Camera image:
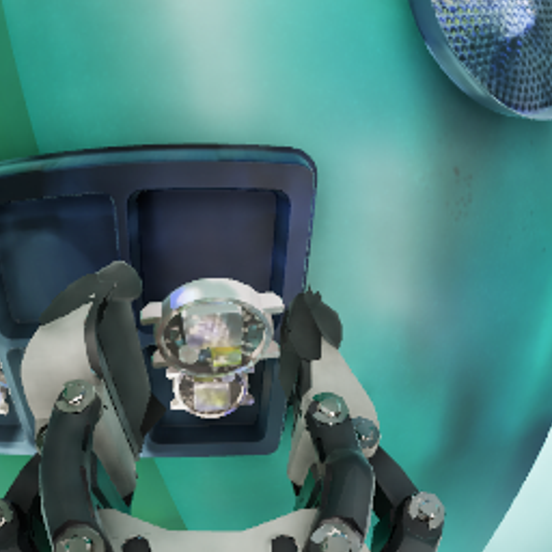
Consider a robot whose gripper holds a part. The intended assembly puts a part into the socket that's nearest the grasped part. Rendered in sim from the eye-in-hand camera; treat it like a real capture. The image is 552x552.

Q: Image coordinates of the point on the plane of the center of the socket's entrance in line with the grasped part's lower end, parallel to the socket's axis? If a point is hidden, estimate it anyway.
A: [208, 277]

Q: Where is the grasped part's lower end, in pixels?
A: [212, 319]

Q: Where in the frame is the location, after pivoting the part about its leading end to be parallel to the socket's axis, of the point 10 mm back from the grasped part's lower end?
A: [214, 335]

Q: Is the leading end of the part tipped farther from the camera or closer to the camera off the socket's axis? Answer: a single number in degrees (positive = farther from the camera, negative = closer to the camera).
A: -15

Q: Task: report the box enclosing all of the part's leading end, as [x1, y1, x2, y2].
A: [157, 275, 268, 356]

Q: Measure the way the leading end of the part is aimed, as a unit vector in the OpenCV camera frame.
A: [-0.07, -0.76, 0.65]

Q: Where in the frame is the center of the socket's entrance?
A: [208, 266]

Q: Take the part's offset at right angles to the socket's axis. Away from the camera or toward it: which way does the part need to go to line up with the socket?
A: toward

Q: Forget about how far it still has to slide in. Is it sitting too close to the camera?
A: No
